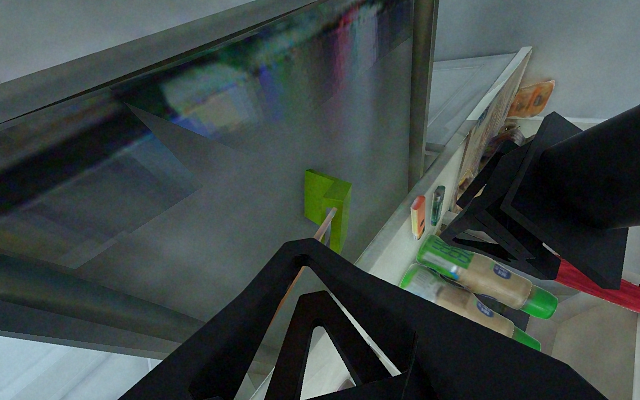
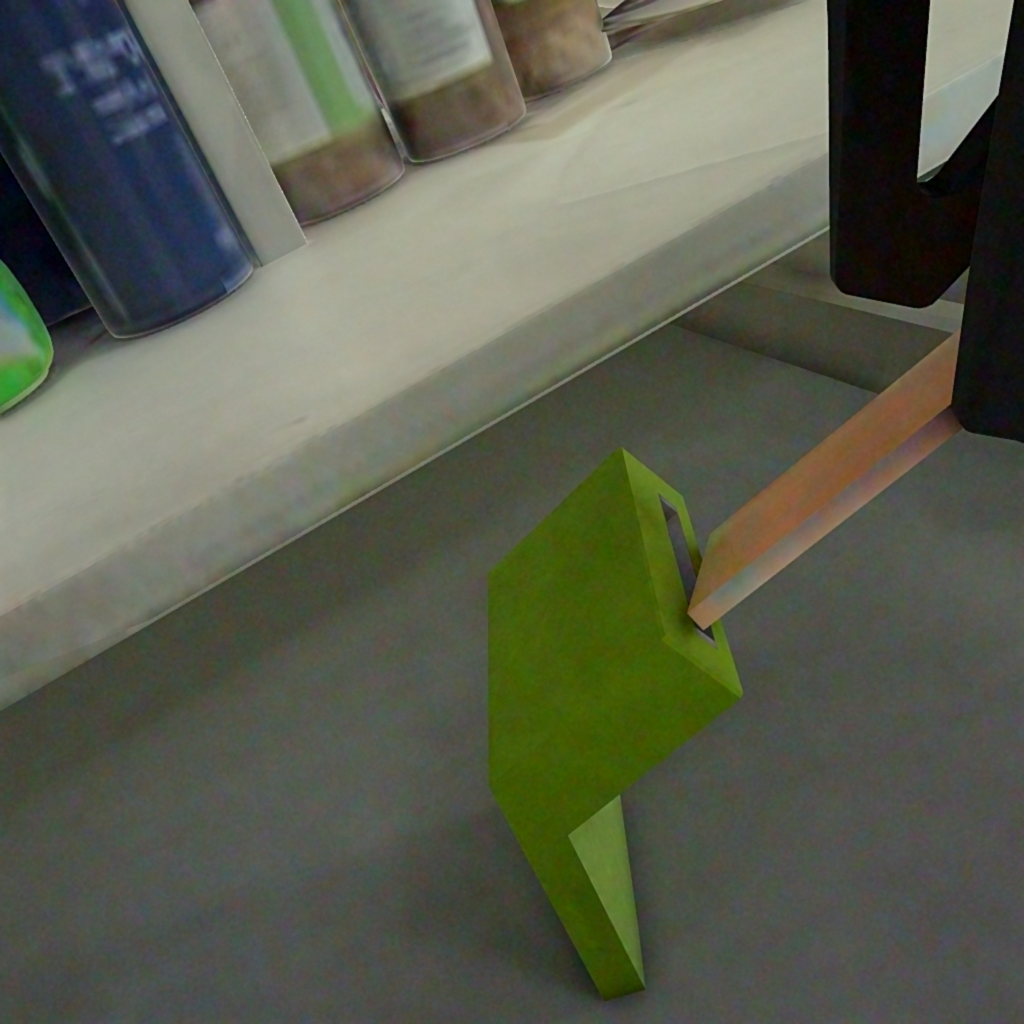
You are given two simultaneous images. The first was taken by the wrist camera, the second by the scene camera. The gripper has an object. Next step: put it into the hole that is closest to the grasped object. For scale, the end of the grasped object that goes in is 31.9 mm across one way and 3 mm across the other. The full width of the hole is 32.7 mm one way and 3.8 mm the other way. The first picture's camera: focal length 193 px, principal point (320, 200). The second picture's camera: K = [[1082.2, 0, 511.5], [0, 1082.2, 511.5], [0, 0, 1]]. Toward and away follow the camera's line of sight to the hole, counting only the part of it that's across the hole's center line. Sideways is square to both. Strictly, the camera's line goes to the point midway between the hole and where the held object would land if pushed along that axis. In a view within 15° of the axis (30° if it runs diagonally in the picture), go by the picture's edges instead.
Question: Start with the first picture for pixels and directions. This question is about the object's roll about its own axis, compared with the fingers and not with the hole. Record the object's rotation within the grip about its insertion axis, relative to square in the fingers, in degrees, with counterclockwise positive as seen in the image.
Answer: -28°
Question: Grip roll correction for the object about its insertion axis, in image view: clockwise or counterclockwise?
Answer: counterclockwise
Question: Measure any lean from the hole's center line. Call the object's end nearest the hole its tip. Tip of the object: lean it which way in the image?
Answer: Left
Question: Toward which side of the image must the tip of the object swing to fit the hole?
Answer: Left
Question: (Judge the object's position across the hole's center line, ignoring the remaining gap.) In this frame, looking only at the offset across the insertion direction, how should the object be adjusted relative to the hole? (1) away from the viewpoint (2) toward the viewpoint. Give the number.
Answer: 1
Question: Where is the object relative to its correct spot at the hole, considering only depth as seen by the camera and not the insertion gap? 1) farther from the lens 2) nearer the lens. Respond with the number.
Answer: 2
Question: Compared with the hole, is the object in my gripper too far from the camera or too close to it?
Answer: It's too close to the camera.
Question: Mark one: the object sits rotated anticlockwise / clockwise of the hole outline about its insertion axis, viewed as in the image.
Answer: clockwise
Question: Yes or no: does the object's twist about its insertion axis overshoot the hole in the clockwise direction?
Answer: Yes
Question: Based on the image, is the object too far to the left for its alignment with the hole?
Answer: Yes
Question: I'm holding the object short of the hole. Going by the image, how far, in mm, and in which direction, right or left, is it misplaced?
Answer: 2.5 mm, left
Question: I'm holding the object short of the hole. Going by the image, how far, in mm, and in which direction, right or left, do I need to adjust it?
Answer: 2.5 mm, right
